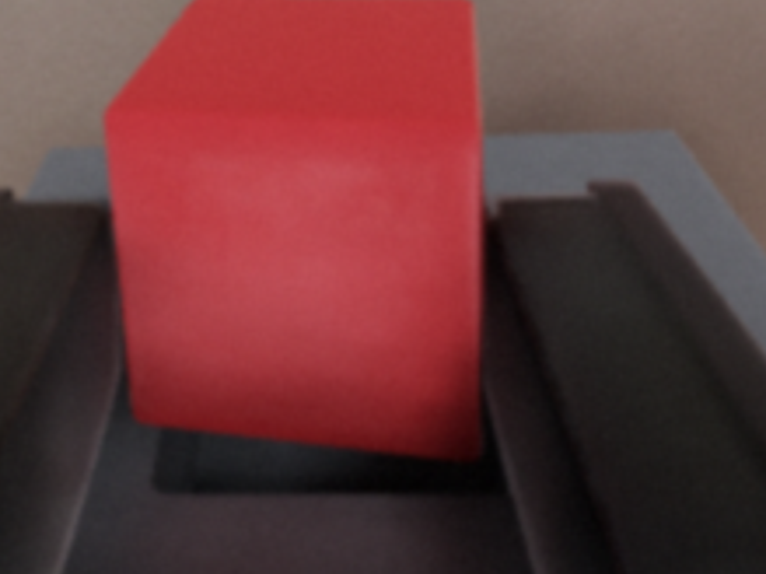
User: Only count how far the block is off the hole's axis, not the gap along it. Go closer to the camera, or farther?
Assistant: Closer.

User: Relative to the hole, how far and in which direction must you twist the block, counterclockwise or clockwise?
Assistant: Twist it 8° counterclockwise.

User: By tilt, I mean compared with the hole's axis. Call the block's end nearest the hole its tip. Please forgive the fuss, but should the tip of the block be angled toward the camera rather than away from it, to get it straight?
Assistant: No

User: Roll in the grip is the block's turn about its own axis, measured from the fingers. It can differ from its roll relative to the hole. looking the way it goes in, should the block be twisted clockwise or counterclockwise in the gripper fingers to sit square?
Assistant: counterclockwise

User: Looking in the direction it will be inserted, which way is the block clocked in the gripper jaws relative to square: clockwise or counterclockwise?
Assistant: Clockwise

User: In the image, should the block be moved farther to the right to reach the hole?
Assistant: Yes
